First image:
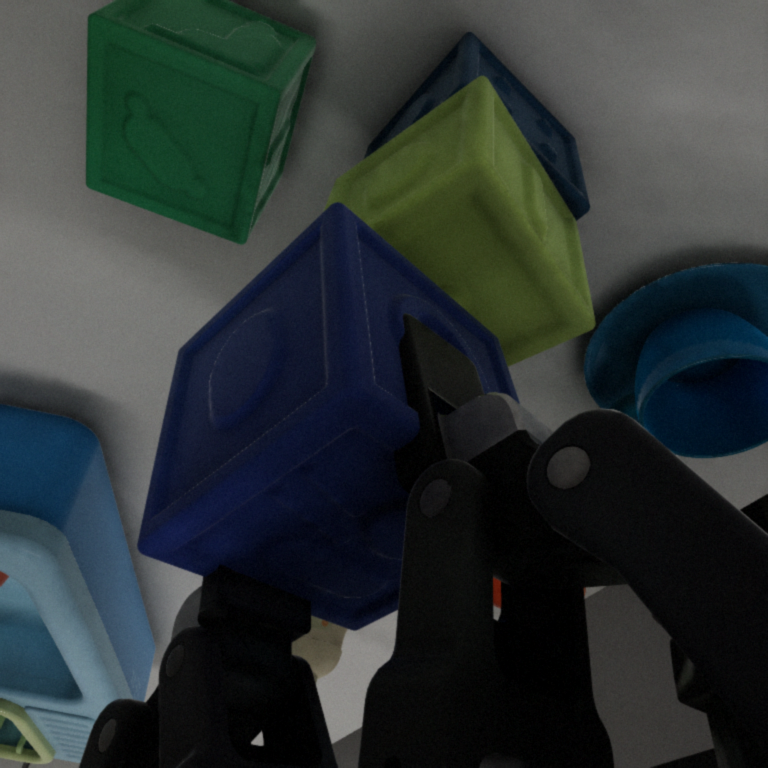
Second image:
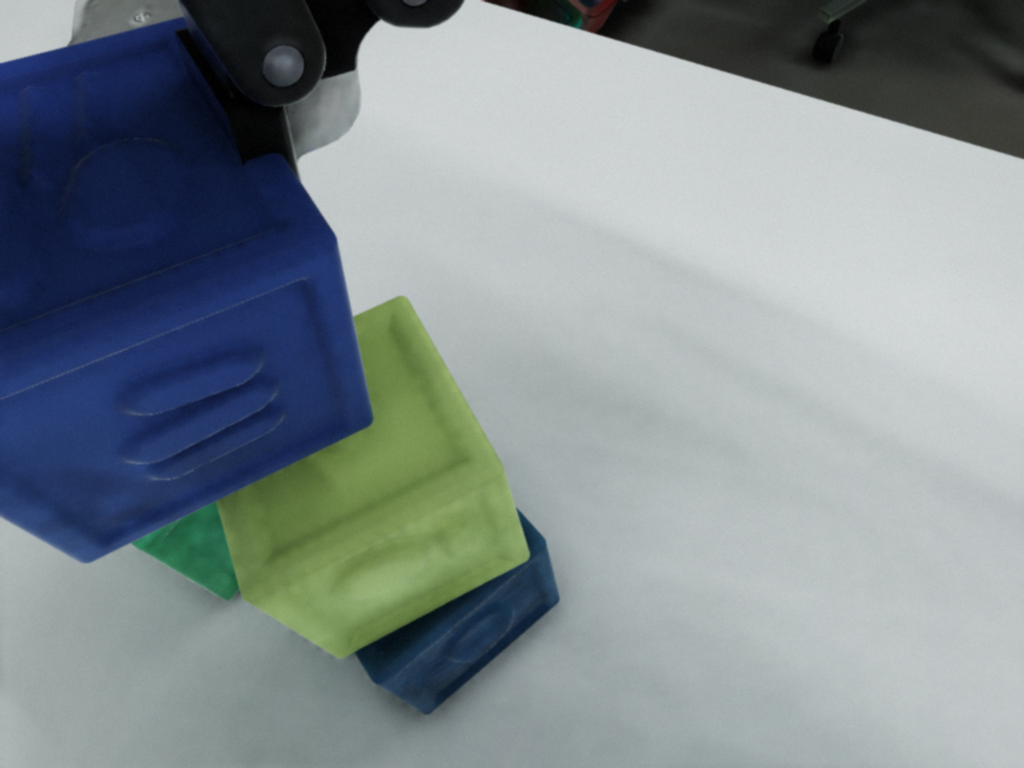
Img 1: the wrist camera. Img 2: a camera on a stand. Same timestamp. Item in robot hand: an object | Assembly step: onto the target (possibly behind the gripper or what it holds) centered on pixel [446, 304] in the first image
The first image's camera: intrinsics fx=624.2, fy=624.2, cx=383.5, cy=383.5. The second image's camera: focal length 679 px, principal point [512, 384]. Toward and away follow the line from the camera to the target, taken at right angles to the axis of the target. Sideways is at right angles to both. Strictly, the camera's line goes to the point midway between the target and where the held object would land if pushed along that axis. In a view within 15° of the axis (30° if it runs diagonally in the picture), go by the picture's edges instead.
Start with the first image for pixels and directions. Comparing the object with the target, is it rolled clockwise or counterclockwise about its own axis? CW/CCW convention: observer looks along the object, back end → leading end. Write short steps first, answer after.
Across its leading end, its midline runs from [267, 402] to [427, 272]
Matched to the target, that would run from [259, 397] to [434, 279]
So it's rolled about 5° counterclockwise
Answer: counterclockwise
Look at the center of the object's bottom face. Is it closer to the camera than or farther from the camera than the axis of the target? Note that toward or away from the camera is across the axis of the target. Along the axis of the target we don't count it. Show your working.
The first image: leading end at [340, 342], target at [446, 304]
The second image: leading end at [188, 382], target at [332, 425]
Let g be the gap along the axis, d the offset away from the first image's camera, and s the offset to the right in the first image
s ≈ -23.5 mm
In the first image it looks 10.8 mm out along the axis: 0.59 g + 0.8 d + 0.1 s = 10.8
In the second image it looks 22.3 mm out along the axis: 0.6 g - 0.46 d - 0.66 s = 22.3
Solving: g = 15.3 mm, d = 5.2 mm
Answer: farther
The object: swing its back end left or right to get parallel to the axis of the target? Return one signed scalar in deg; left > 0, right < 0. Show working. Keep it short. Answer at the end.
Leading end at [340, 342]
50 mm back along its center line: [348, 525]
If it were straight, that would be at [292, 522]
The difference has a component of 56.1 px right
At about 5.61 px/mm, that's 56.1 / 5.61 = 10.0 mm
Its back end leans asin(10.0 / 50) = 12° that way, so its leading end points left
Answer: 12
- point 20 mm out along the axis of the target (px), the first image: [442, 357]
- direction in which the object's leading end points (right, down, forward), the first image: [-0.08, -0.70, 0.71]
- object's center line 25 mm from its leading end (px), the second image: [136, 304]
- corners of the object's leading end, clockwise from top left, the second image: [5, 339], [269, 240], [377, 426], [80, 572]
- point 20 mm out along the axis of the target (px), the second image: [295, 371]
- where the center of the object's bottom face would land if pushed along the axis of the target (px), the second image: [226, 421]
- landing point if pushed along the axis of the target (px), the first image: [351, 303]
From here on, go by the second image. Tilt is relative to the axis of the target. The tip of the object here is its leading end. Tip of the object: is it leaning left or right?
Left.
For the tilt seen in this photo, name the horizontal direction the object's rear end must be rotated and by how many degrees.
Left, 6°
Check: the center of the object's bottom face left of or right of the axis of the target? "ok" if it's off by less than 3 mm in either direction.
left
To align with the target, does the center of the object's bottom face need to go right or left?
right
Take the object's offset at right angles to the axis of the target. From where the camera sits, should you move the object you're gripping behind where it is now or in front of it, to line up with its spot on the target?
In front
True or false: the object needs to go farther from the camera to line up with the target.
False
